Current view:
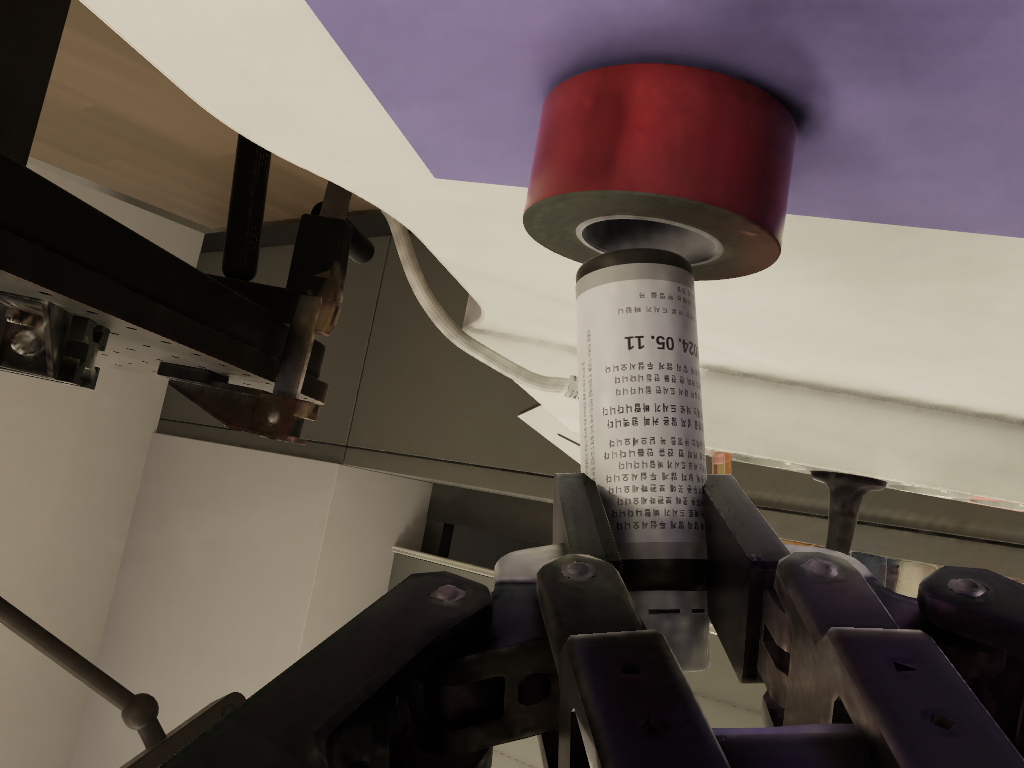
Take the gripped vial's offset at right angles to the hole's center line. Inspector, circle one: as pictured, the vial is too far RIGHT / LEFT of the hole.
Left
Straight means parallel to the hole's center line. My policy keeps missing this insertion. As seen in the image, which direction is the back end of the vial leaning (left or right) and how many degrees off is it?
Right, 11 degrees
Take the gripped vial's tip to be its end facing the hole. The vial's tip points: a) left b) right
a
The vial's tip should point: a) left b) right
b
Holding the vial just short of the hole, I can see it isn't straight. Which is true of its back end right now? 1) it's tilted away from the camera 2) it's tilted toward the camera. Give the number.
2
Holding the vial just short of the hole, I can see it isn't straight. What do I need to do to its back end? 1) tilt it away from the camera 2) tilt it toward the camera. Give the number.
1
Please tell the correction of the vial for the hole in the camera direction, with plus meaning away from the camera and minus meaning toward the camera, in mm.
-2.5 mm
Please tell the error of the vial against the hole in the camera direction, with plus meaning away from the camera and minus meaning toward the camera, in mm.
+2.5 mm
